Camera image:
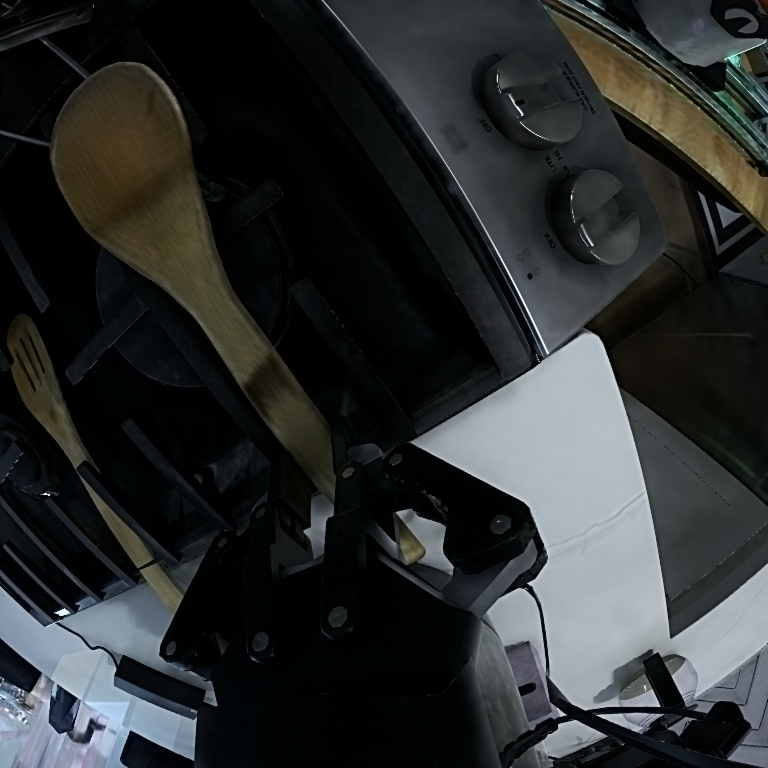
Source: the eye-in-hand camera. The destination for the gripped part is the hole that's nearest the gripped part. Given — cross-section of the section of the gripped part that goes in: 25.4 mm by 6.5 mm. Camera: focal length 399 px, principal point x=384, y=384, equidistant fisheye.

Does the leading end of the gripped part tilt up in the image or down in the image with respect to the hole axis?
up
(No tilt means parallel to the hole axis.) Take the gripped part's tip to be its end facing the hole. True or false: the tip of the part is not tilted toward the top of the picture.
False
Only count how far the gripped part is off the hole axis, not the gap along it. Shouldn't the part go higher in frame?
No
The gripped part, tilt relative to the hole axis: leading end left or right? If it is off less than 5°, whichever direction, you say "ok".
ok
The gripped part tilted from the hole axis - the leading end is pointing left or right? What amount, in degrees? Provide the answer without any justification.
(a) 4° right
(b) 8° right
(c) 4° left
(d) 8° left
c
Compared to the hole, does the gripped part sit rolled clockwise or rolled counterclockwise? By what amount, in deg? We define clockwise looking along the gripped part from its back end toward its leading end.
1° counterclockwise
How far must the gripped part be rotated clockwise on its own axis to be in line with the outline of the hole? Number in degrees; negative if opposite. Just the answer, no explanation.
1
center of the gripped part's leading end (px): x=408, y=560
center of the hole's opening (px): x=519, y=691
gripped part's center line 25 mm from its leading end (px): x=388, y=537
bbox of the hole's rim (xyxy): [505, 683, 533, 699]
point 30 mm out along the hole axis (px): x=509, y=683
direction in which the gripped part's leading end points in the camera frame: [0.47, 0.78, 0.42]
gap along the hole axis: 210 mm
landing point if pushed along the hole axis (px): x=517, y=671
